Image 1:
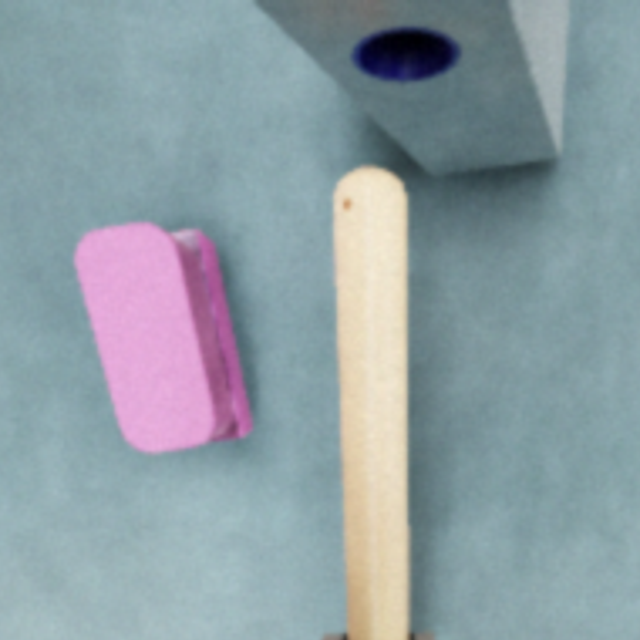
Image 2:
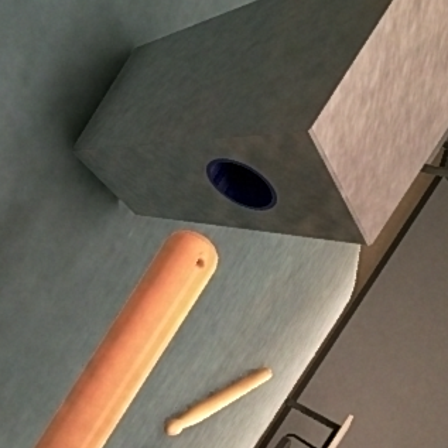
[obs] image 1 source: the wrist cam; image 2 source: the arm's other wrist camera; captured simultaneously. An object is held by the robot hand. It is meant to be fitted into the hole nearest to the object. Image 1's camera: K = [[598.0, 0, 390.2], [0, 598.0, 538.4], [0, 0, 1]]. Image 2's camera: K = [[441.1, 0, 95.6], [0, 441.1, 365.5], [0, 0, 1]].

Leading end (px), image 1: (369, 171)
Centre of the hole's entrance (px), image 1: (406, 56)
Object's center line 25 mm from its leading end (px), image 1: (371, 302)
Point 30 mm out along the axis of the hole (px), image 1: (407, 224)
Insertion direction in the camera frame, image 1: [-0.01, -0.96, -0.27]
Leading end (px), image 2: (200, 238)
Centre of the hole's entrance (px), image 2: (240, 185)
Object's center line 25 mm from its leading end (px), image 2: (148, 320)
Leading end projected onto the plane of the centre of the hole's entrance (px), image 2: (244, 170)
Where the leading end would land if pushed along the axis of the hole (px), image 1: (366, 51)
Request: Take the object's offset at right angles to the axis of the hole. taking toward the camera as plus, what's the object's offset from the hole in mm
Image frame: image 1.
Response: +2.6 mm
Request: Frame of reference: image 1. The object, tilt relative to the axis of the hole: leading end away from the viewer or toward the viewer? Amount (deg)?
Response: 0.2° away
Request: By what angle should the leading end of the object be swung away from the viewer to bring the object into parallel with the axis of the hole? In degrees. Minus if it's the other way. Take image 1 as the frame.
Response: -0.2
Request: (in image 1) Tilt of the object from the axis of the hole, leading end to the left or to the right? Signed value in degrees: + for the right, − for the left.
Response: 0.2
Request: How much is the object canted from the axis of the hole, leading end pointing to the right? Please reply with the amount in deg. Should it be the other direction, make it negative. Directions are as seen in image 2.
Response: -0.1
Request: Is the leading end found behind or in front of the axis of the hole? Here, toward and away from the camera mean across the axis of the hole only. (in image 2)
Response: In front
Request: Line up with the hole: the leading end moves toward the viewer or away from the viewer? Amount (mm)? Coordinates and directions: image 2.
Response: 7.9 mm away
